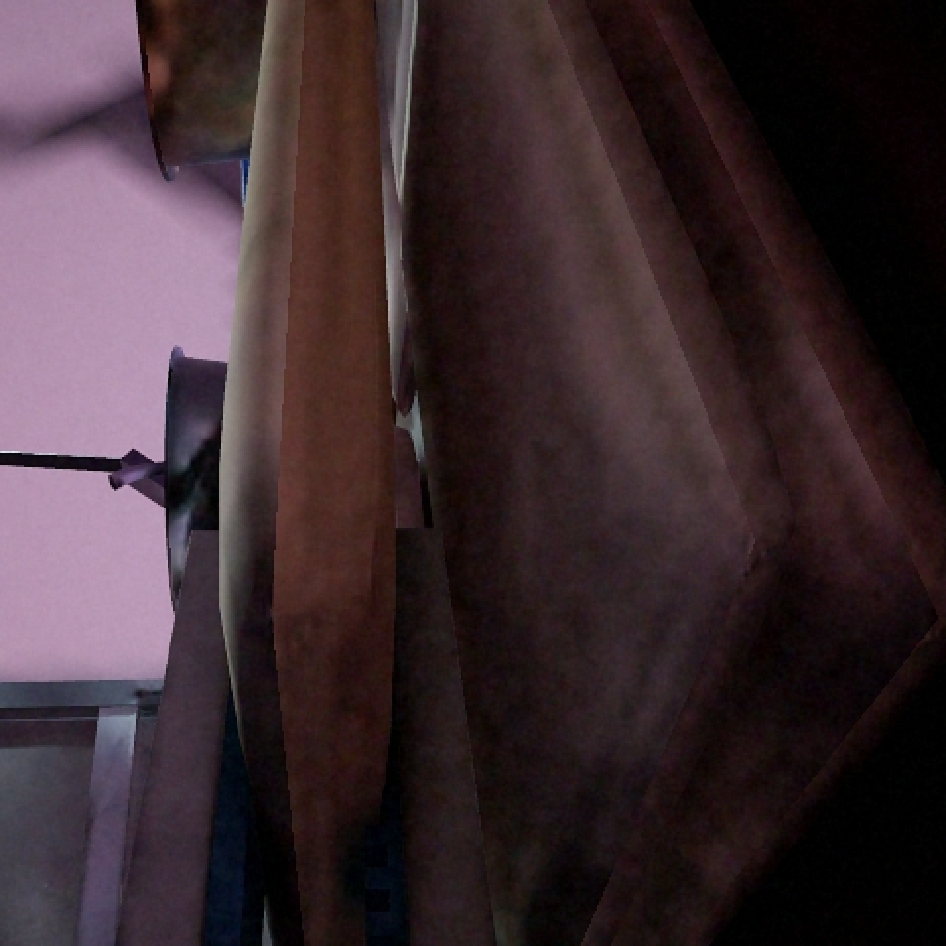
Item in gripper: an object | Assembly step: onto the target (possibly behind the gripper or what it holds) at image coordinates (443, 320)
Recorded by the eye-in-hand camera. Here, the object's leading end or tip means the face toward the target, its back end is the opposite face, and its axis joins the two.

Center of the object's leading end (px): (377, 325)
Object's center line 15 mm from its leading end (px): (278, 326)
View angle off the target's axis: 81.8°
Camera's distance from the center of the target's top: 16.5 cm
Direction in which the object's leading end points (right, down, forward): [1.00, -0.01, -0.01]
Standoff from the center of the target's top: 9.6 mm
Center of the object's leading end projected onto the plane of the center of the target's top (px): (440, 325)

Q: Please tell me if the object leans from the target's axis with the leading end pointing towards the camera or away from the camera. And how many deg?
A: Towards, 3.4°

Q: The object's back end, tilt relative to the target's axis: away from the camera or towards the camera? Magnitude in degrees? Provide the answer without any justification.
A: Away, 3.4°

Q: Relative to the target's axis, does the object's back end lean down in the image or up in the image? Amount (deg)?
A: Down, 0.3°

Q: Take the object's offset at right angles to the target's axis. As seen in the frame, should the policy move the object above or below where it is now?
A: Above

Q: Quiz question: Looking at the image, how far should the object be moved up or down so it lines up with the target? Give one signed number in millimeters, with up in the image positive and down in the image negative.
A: +0.7 mm
